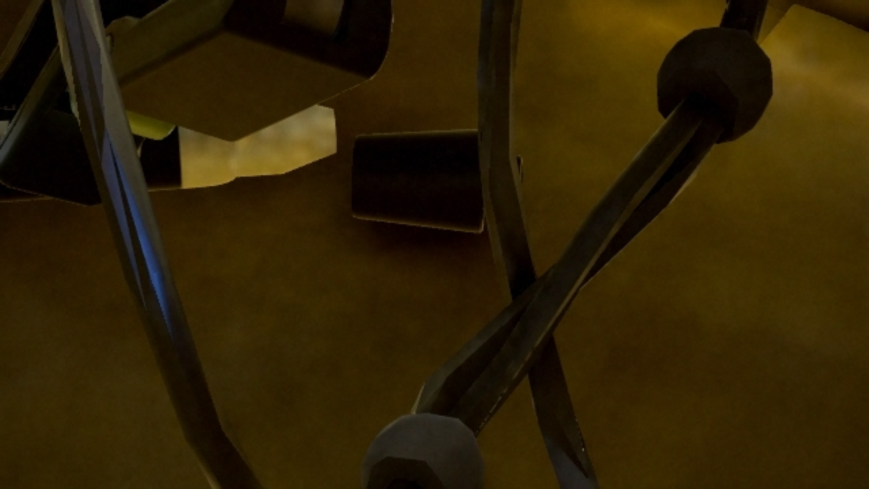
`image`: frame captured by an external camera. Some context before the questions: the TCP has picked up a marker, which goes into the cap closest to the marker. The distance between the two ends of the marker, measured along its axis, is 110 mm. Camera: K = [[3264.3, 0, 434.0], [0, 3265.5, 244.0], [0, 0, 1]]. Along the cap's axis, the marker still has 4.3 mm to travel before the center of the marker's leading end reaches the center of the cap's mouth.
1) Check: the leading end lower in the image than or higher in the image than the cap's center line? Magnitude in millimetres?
higher, 8 mm
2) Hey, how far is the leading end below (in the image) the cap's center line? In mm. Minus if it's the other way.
-8
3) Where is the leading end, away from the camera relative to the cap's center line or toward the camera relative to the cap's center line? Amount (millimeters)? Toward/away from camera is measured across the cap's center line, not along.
Hard to tell from this view: somewhere between 7 mm toward and 8 mm away. A closer look or another angle would help.
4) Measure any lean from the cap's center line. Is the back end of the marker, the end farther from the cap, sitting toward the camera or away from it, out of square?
Toward the camera
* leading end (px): [334, 130]
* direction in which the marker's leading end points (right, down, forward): [0.99, -0.07, 0.09]
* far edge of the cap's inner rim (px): [359, 176]
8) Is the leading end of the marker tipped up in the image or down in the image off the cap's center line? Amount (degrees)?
up, 6.0°
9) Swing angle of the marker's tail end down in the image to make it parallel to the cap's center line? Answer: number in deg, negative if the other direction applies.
-6.0
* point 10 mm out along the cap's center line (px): [301, 174]
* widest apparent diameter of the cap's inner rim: 79 px
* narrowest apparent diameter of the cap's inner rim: 6 px
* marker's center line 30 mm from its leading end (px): [170, 141]
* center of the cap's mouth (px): [356, 176]
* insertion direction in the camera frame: [1.00, 0.04, -0.05]
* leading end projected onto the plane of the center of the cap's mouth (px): [357, 131]
